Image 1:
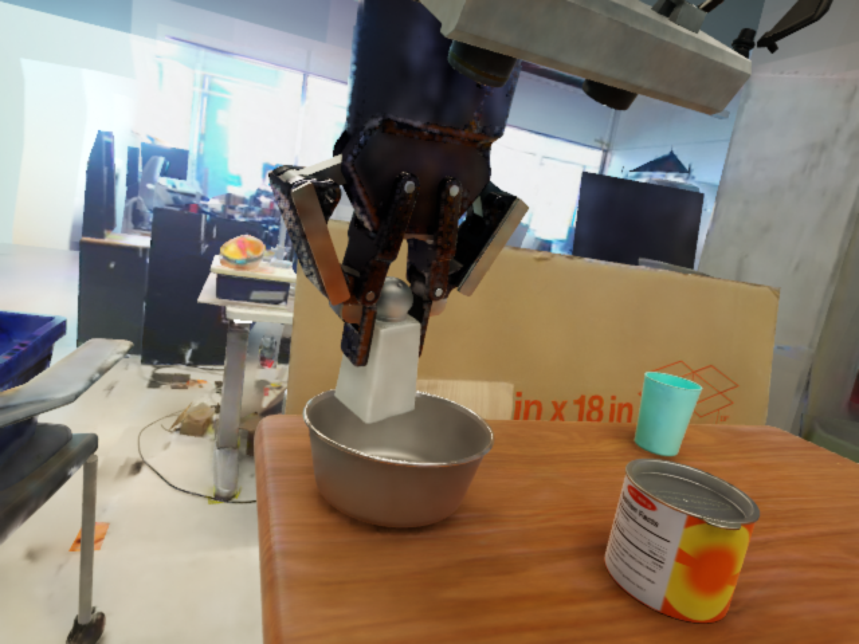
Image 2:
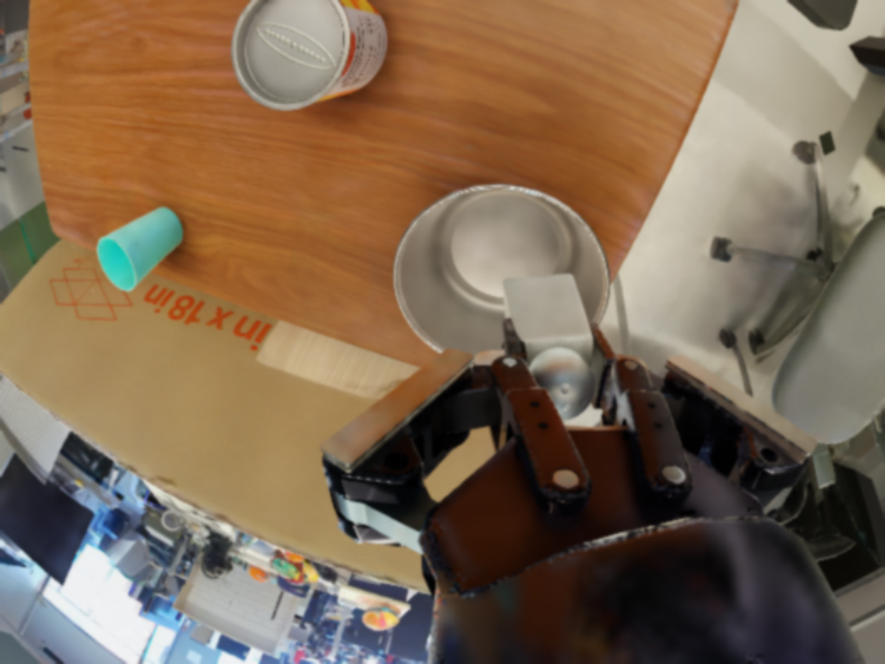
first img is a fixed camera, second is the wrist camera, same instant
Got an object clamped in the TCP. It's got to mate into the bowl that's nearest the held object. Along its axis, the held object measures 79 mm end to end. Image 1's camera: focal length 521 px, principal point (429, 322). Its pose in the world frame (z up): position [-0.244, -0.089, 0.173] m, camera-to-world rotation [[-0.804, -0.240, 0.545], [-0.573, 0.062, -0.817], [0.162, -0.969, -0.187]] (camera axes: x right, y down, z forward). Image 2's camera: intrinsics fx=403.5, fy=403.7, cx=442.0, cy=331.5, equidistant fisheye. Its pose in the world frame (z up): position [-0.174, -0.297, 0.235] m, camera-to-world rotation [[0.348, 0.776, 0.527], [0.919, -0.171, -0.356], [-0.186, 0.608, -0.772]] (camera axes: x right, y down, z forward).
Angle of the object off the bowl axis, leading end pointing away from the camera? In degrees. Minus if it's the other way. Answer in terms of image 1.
10

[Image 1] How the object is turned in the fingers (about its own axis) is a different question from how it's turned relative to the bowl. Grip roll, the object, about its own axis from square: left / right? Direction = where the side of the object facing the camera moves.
right

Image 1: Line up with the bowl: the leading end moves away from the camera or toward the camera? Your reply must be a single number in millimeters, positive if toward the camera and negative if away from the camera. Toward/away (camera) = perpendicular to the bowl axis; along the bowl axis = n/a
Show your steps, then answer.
Image 1: leading end at (374, 403), bowl at (400, 417)
Image 2: leading end at (539, 307), bowl at (499, 292)
Let g be the gap along the axis, d the offset away from image 1's camera, and s the offset to the right in image 1
s ≈ -17.3 mm
In image 1 it looks 6.1 mm out along the axis: 0.93 g + 0.37 d + 0.01 s = 6.1
In image 2 it looks 4.9 mm out along the axis: 0.53 g + 0.73 d - 0.43 s = 4.9
Solving: g = 11.4 mm, d = -11.8 mm
So: -11.8
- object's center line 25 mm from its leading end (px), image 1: (379, 366)
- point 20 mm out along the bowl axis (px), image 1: (405, 387)
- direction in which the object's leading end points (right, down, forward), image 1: [-0.16, 0.92, 0.36]
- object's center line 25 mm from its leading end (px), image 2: (545, 331)
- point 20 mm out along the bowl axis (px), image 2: (496, 313)
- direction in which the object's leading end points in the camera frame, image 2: [0.09, -0.49, 0.87]
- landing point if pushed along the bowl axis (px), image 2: (538, 295)
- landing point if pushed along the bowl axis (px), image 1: (371, 421)

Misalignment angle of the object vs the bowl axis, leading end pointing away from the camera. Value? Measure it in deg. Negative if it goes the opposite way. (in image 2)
9

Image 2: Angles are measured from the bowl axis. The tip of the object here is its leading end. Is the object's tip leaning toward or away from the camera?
It's leaning away from the camera.
